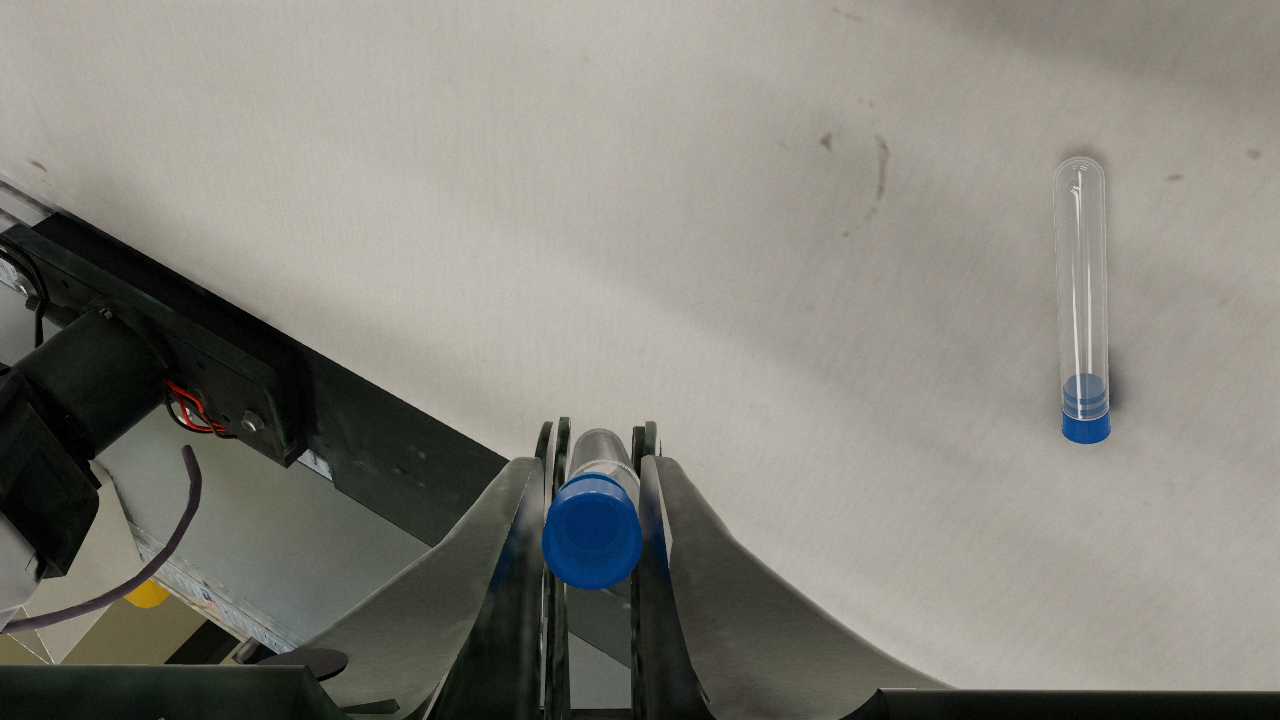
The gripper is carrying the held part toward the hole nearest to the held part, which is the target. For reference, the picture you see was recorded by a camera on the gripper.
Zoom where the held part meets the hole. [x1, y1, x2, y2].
[500, 380, 680, 560]
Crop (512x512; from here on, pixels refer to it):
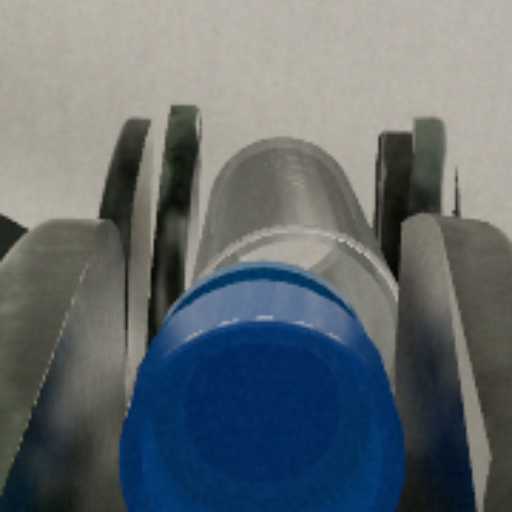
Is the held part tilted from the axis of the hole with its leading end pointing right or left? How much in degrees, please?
Right, 0.1 degrees
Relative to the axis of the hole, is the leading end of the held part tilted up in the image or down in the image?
Up
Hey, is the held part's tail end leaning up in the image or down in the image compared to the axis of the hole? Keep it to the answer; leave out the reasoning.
Down
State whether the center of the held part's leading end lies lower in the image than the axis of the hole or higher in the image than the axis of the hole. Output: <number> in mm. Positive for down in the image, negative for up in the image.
+0.3
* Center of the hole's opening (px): (295, 339)
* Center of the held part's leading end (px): (261, 358)
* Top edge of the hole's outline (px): (295, 230)
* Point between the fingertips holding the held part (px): (270, 188)
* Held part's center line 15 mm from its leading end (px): (262, 450)
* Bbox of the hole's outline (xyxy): [187, 231, 403, 447]
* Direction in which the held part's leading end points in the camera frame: [-0.05, -0.13, 0.99]
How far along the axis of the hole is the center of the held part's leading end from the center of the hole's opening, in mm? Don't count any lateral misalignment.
Unclear from nearly end-on: probably 0 to 15 mm. A side view would help.
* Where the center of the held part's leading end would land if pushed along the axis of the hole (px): (261, 345)
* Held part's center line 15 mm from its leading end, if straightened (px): (262, 407)
